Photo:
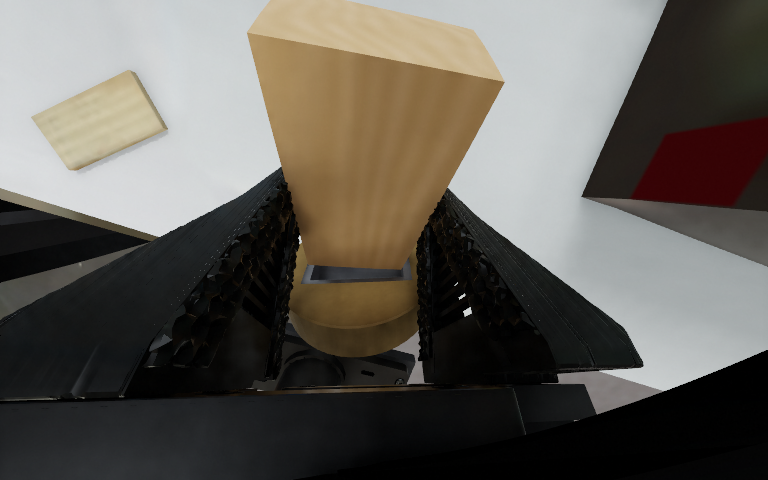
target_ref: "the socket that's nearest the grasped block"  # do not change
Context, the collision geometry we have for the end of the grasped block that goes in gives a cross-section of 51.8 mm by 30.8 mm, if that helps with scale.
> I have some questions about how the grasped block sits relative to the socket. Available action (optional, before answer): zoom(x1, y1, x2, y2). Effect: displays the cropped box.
zoom(220, 0, 590, 370)
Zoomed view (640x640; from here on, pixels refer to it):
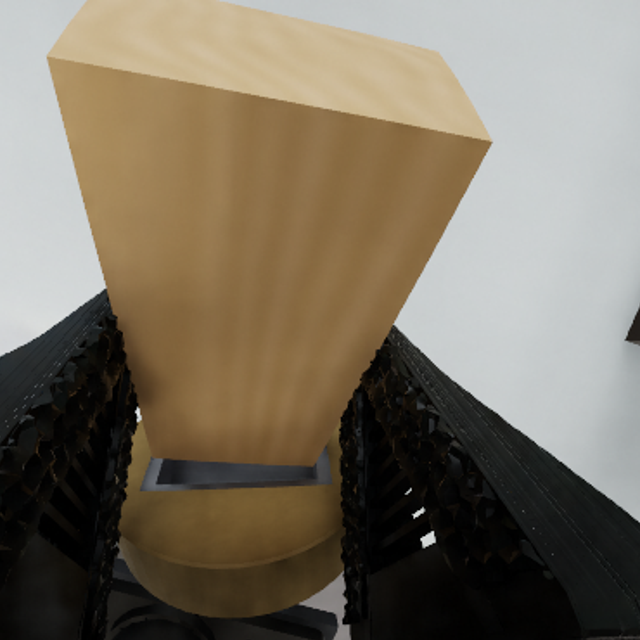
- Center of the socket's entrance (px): (239, 450)
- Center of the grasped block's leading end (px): (237, 422)
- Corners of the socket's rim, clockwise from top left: (174, 426), (310, 421), (318, 479), (154, 485)
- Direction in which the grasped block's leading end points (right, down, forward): [-0.16, 0.52, 0.84]
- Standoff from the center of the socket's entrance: 12.3 mm
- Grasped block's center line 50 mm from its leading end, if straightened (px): (220, 271)
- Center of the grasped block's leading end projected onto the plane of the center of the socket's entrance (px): (240, 450)
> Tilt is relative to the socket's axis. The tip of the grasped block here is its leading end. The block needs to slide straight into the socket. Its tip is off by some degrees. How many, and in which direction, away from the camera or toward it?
25 degrees, away from the camera.
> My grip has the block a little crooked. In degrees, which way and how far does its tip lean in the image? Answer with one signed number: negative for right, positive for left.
7°
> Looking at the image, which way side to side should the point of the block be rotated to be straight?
Right
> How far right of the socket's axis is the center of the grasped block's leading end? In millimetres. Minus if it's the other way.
+0.2
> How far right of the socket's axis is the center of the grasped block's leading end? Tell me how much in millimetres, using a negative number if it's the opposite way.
+0.2
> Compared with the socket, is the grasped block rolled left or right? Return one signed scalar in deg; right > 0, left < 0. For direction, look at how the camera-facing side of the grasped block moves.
+1
